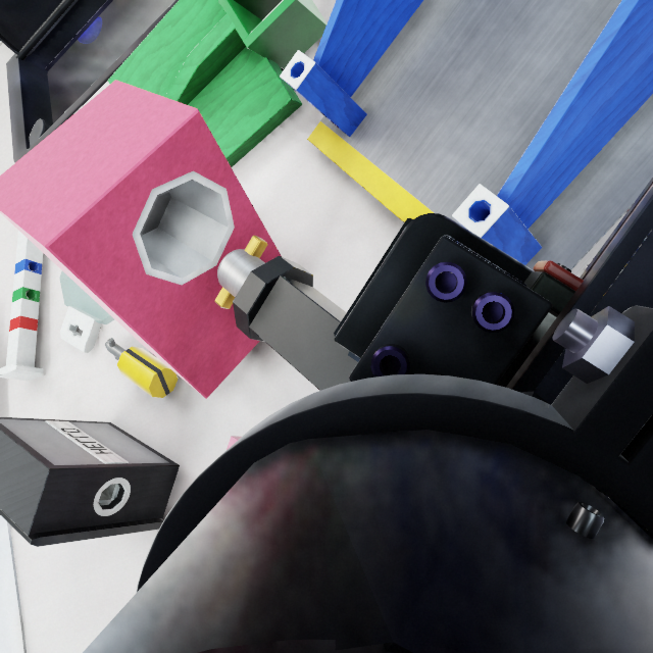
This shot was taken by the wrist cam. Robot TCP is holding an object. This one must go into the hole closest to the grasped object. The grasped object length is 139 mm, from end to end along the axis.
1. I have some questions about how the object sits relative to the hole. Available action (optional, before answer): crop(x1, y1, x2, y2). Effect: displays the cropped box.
crop(70, 100, 400, 430)
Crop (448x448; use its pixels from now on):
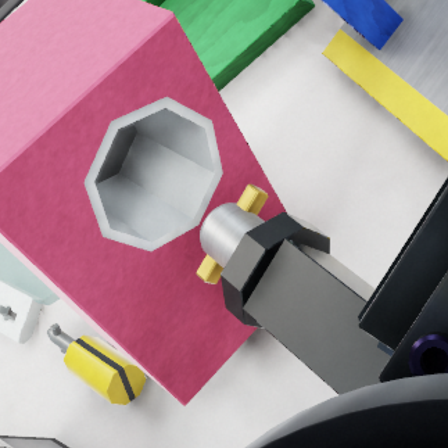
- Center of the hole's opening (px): (158, 177)
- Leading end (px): (221, 226)
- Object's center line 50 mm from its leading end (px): (350, 332)
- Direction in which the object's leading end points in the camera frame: [-0.68, -0.54, 0.49]
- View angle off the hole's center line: 38.7 degrees
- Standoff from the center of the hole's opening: 11.6 mm
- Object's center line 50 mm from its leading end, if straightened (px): (356, 306)
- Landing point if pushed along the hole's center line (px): (195, 211)
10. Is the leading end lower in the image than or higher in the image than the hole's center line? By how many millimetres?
Lower, 2.7 mm
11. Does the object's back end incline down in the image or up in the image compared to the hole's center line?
Down
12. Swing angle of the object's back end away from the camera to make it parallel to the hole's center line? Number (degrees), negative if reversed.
-4.6
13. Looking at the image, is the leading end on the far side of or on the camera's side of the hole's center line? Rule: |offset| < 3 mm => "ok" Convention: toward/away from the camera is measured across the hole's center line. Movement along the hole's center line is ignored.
Far side
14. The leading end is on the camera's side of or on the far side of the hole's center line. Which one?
Far side
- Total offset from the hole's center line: 16.5 mm
